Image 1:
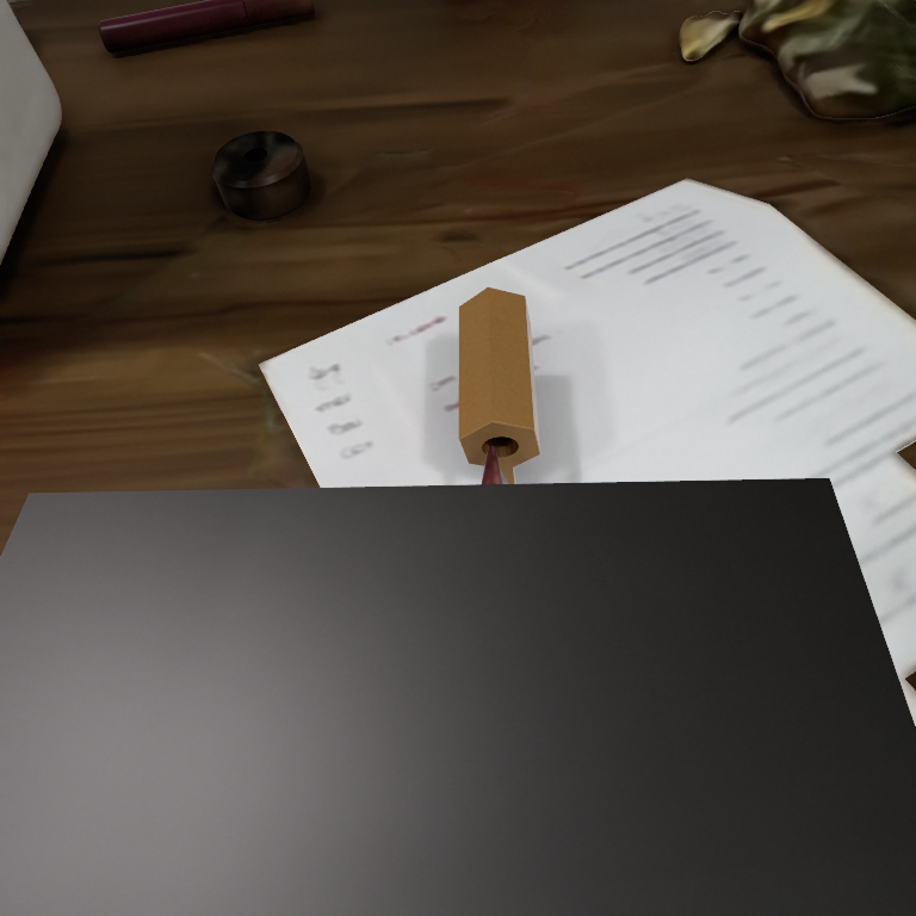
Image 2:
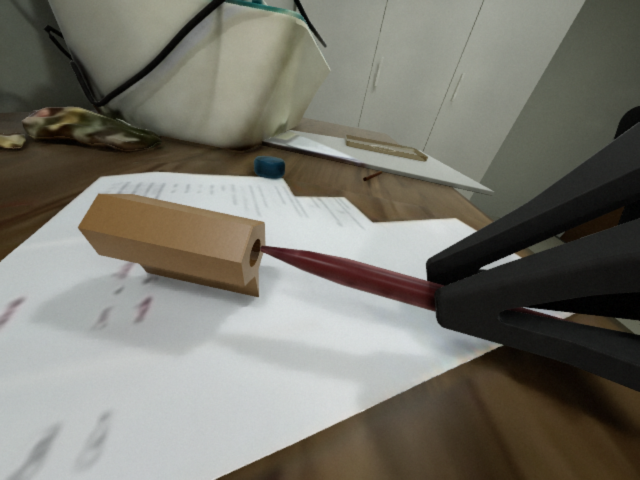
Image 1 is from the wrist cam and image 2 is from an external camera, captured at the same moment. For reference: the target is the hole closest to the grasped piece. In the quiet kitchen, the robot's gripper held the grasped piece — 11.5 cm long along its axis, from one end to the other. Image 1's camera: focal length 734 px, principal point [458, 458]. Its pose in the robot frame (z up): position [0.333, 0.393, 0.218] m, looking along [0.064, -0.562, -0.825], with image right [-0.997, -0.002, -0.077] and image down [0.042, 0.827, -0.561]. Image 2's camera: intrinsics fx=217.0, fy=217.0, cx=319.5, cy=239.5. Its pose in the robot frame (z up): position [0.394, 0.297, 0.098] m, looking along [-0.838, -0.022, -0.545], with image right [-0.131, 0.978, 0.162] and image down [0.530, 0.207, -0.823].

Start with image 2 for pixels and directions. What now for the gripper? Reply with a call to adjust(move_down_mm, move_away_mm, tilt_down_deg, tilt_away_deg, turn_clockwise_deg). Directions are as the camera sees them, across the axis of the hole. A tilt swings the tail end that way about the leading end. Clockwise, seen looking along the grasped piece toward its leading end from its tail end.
adjust(2.0, 4.6, -4, -1, 0)
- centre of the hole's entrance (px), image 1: [500, 447]
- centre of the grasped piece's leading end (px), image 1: [491, 445]
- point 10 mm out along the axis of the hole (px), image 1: [501, 477]
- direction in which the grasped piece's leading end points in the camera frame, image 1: [0.02, -0.86, 0.51]
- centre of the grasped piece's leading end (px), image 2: [259, 247]
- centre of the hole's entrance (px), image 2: [255, 252]
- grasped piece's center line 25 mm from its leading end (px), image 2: [331, 267]
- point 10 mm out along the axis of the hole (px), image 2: [282, 258]
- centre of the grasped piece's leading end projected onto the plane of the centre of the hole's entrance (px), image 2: [252, 246]
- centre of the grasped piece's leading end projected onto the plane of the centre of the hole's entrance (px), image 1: [491, 438]
